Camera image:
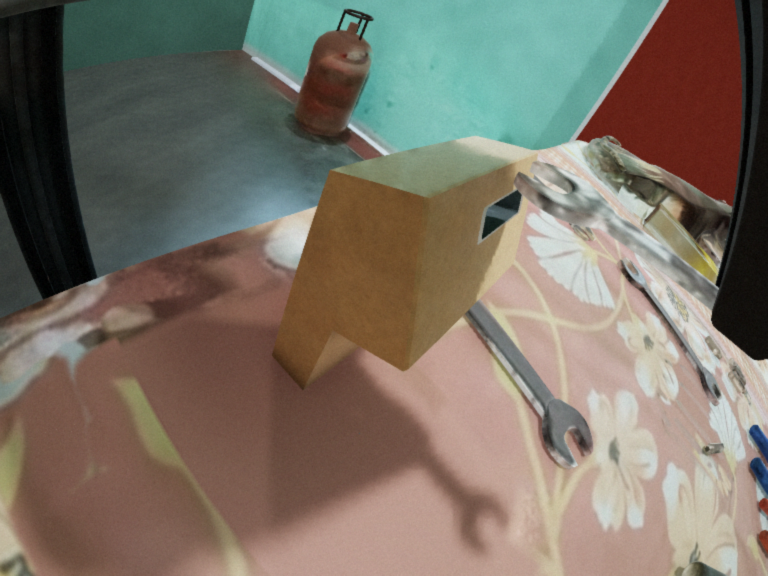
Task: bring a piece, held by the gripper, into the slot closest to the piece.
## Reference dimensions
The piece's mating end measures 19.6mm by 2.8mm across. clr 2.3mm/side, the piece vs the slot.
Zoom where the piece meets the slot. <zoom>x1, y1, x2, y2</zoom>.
<zoom>368, 0, 768, 400</zoom>
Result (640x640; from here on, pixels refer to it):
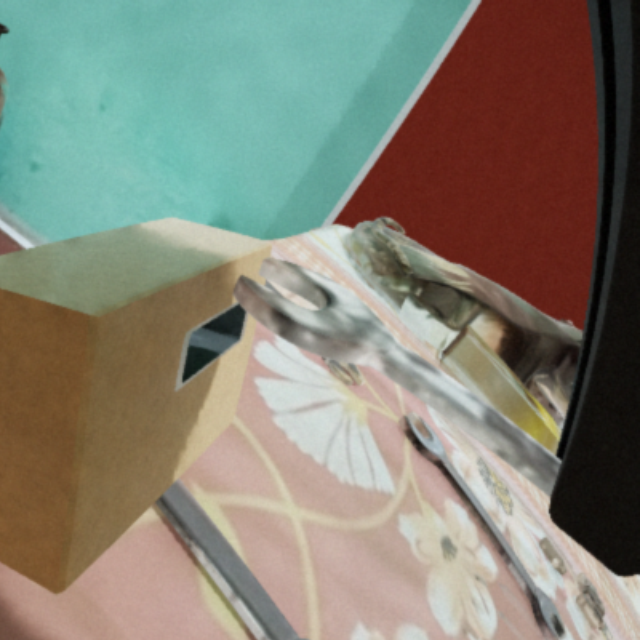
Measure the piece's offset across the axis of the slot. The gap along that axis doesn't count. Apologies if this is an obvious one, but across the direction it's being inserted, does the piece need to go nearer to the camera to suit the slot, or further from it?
further
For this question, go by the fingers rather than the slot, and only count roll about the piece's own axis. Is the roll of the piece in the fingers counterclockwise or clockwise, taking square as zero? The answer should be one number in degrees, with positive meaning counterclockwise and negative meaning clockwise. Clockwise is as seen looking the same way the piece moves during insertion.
-6.1
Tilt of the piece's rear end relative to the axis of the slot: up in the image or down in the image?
Down
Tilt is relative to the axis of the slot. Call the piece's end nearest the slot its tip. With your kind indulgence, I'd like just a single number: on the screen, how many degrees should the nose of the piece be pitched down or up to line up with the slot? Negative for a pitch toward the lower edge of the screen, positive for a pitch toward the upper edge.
-12.0°
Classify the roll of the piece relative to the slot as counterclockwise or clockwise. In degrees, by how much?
6.5 degrees counterclockwise
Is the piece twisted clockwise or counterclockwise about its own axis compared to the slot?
Counterclockwise
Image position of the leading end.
[249, 272]
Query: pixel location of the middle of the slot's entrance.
[218, 336]
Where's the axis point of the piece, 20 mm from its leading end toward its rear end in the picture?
[380, 350]
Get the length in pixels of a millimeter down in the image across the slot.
6.8
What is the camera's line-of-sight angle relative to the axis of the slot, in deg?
73.7
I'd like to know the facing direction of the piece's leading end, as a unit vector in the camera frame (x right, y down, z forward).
[-0.72, -0.56, 0.41]
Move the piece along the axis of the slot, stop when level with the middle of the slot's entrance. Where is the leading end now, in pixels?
[225, 265]
